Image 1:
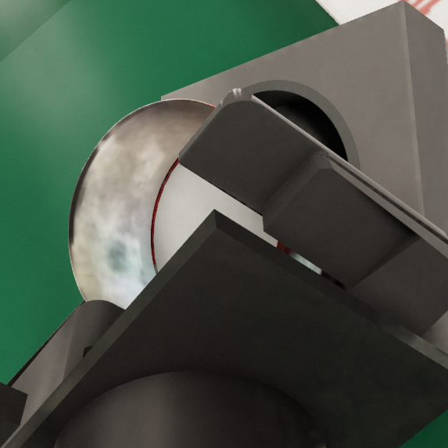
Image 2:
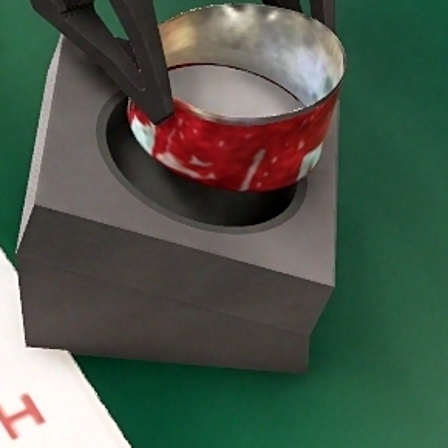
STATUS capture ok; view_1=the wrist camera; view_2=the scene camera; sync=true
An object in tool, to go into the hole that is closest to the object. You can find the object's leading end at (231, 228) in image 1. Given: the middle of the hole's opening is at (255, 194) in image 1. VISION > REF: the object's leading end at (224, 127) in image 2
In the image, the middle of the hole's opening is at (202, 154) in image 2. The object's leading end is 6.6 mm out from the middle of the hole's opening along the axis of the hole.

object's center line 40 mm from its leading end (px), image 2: (244, 53)
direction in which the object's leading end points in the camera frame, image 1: [0.64, 0.19, 0.75]
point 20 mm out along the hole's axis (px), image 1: (219, 186)

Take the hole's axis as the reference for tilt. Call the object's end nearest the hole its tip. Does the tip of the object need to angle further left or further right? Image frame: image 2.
Further left

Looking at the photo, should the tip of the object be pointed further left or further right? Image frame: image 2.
It should be pointed further left.
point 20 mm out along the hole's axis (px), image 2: (217, 120)
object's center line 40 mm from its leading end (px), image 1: (158, 217)
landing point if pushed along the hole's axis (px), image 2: (219, 138)
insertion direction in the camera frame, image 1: [0.72, 0.19, 0.67]

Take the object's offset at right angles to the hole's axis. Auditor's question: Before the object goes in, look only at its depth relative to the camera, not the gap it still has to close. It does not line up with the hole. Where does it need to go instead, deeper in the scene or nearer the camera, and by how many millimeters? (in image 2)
Nearer the camera, 14.6 mm

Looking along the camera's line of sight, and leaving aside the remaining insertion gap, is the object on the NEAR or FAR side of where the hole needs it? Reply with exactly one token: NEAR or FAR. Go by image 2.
FAR
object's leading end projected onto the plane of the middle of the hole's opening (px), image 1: (242, 230)
